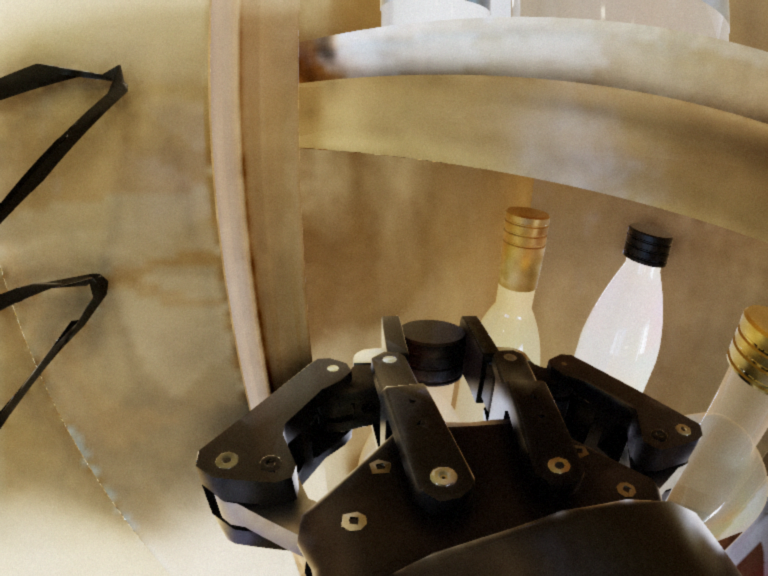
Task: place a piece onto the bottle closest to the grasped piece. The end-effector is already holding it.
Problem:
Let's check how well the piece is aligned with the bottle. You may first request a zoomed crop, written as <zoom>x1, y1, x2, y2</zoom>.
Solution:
<zoom>380, 310, 510, 440</zoom>
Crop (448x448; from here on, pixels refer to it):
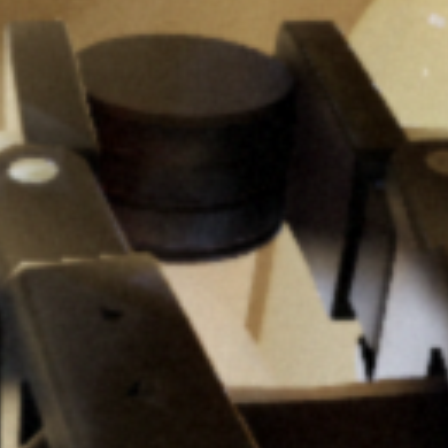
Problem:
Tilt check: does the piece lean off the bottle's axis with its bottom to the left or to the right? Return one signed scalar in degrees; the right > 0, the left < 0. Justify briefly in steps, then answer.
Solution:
Bottom at (169, 209)
10 mm back along its center line: (175, 137)
If it were straight, that would be at (176, 144)
The difference has a component of 2.2 px to the left
At about 8.05 px/mm, that's 2.2 / 8.05 = 0.3 mm
Its top leans asin(0.3 / 10) = 2° that way, so its bottom points to the right
So: 2
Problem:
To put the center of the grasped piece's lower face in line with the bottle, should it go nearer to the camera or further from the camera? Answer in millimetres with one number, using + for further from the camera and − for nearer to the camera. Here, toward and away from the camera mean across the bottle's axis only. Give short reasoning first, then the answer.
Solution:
Bottom at (169, 209), bottle at (163, 234)
Gap along the axis ≈ 7.4 mm
Pushed straight on, it lands at (165, 254)
Its miss has a component of 19.5 px nearer to the camera
Scale that way ≈ 4.68 px/mm
Offset = 19.5 / 4.68 = 4.2 mm
So: 4.2
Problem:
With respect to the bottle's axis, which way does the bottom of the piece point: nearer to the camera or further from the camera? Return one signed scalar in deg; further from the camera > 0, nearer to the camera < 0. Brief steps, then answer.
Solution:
Bottom at (169, 209)
10 mm back along its center line: (175, 137)
If it were straight, that would be at (176, 144)
The difference has a component of 8.0 px further from the camera
At about 4.5 px/mm, that's 8.0 / 4.5 = 1.8 mm
Its top leans asin(1.8 / 10) = 10° that way, so its bottom points nearer to the camera
So: -10
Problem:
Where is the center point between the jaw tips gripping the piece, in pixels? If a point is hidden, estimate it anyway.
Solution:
(168, 93)
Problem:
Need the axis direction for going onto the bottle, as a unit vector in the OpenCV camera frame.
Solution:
[-0.02, 0.90, 0.43]
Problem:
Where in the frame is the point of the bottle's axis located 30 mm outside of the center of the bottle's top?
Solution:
(183, 40)
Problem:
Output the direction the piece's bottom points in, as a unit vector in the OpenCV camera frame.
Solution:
[-0.02, 0.97, 0.26]
